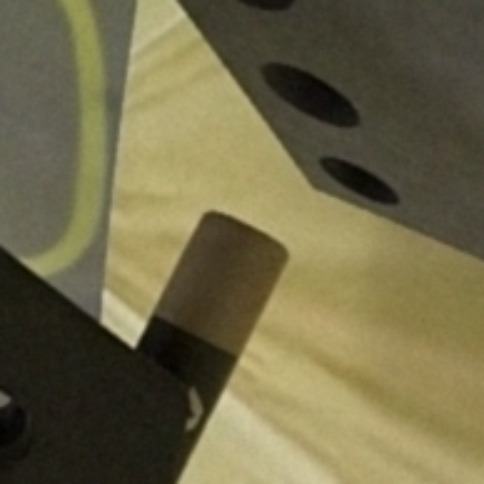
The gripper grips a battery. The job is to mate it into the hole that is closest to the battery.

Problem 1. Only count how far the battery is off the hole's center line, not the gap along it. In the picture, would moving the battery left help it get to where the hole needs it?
Yes
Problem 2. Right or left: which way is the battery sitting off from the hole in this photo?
right
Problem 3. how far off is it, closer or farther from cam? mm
farther, 3 mm
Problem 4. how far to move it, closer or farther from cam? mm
closer, 3 mm
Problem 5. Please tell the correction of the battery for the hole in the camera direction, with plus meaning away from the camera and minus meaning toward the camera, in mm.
-3 mm
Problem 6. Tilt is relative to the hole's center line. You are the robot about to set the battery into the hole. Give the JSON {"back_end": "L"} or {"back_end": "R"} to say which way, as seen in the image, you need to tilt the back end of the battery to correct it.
{"back_end": "L"}
